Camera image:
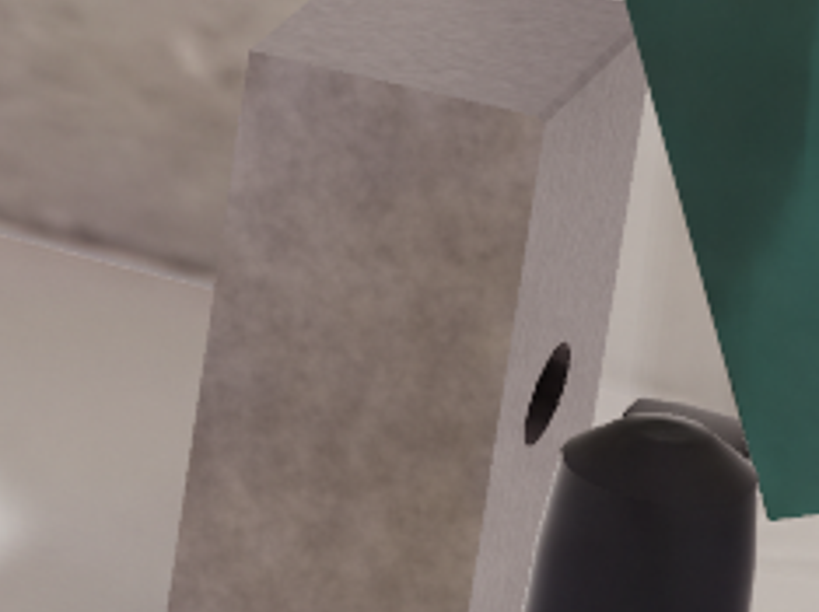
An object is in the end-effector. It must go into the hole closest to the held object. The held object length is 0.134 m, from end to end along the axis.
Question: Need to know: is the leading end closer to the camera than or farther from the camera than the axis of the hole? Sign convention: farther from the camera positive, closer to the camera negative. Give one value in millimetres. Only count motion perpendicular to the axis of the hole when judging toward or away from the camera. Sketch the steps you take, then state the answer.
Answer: Leading end at x=632, y=407, hole at x=547, y=393
Gap along the axis ≈ 6.8 mm
Pushed straight in, it lands at x=534, y=384
Its miss has a component of 15.0 px closer to the camera
Scale that way ≈ 3.18 px/mm
Offset = 15.0 / 3.18 = 4.7 mm
=> -4.7

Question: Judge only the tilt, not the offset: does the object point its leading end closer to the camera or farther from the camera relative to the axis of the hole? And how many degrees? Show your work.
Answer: If it were straight, the object would be seen about 79° from end-on
It's seen about 72° from end-on
Its rear end leans 79 - 72 = 7° closer to the camera, so its leading end points farther from the camera
=> 7° farther

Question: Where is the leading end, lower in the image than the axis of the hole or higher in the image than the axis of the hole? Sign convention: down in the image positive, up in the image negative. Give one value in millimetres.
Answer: -0.4

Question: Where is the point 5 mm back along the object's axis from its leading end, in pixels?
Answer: x=703, y=428

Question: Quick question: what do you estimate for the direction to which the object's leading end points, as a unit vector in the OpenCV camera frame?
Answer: [-0.90, -0.25, 0.35]
